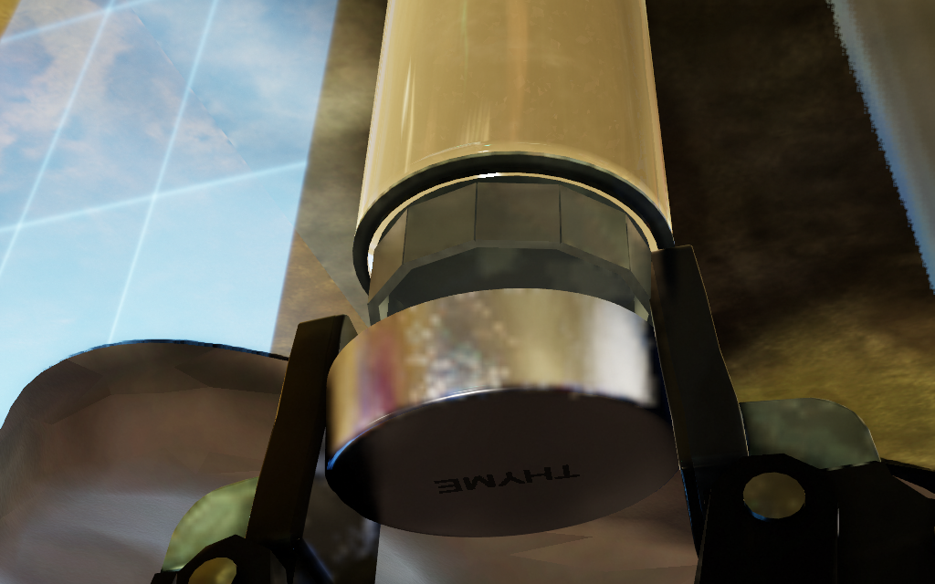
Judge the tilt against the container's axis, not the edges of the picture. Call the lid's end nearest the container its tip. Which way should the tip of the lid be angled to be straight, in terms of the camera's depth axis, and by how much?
Away from the camera, 2°
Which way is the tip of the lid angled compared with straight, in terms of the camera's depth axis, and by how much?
Toward the camera, 2°
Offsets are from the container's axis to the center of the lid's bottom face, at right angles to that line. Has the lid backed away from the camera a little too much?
Yes
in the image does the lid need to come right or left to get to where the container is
right
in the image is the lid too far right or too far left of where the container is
too far left
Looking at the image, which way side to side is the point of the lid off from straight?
Left
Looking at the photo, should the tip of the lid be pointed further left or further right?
It should be pointed further right.
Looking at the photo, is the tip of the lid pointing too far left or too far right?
It's pointing too far left.
